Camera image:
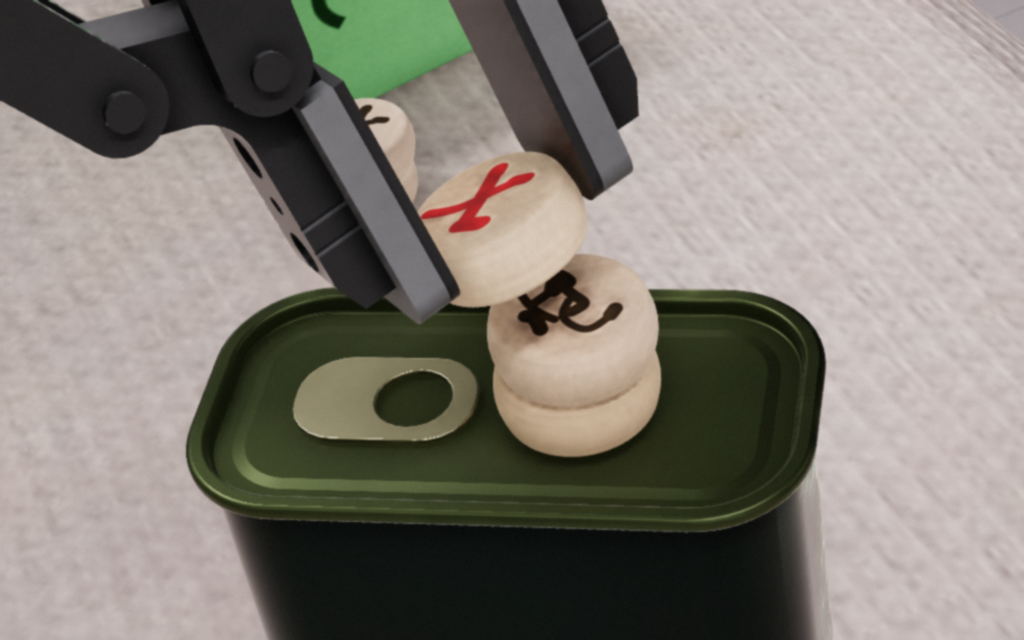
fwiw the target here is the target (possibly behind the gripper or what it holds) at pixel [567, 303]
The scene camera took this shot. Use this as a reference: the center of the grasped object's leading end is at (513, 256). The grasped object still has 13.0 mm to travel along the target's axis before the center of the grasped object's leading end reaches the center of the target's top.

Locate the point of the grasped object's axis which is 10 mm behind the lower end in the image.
(483, 200)

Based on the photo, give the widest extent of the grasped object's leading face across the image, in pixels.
170

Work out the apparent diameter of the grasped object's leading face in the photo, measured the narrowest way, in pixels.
82

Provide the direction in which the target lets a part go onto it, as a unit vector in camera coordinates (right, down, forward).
[0.15, 0.73, 0.66]

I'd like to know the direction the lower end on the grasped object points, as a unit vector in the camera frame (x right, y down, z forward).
[0.42, 0.76, 0.50]

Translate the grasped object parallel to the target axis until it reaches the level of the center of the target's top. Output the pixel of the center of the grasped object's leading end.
(527, 325)

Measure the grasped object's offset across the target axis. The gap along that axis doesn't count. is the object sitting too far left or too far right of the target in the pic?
too far left

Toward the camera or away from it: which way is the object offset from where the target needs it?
Toward

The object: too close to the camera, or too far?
Too close

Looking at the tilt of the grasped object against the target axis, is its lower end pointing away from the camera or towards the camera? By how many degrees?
9.8° towards

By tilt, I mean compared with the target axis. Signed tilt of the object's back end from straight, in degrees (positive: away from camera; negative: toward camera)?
+9.8°

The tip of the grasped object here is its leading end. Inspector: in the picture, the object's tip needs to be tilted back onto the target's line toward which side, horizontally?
Left

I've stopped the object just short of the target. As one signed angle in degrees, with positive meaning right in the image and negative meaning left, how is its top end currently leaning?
-14.8°

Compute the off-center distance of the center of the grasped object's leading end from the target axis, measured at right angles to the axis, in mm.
6.9
